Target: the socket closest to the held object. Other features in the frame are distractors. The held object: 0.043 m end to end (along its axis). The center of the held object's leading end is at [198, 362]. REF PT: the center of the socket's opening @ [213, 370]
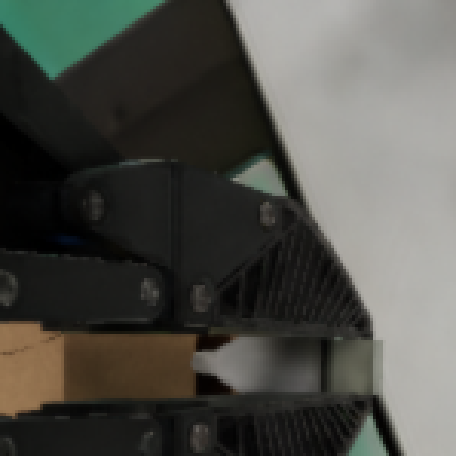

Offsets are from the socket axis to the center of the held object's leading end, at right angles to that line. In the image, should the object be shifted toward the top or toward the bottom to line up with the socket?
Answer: Toward the bottom
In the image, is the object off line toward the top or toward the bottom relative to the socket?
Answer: Toward the top
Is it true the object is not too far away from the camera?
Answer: Yes
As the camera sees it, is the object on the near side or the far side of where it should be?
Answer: the near side
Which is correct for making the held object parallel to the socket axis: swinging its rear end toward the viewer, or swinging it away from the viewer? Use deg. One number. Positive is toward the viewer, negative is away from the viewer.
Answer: +6
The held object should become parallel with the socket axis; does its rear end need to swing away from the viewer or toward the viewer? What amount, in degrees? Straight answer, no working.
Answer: Toward, 6°
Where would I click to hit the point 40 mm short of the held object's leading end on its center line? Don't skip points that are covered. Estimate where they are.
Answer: [365, 366]
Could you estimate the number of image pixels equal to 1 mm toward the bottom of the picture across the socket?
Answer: 4.2
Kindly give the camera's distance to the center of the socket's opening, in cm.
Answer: 22.6 cm
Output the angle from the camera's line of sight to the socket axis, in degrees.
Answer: 50°
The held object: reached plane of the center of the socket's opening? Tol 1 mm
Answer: No
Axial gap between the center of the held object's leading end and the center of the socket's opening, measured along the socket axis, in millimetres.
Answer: 3.6 mm
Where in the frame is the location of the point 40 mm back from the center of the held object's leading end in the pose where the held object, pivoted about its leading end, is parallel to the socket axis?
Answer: [356, 363]
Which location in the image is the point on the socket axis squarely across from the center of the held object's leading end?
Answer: [226, 370]
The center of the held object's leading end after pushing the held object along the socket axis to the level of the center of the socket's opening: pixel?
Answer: [184, 362]
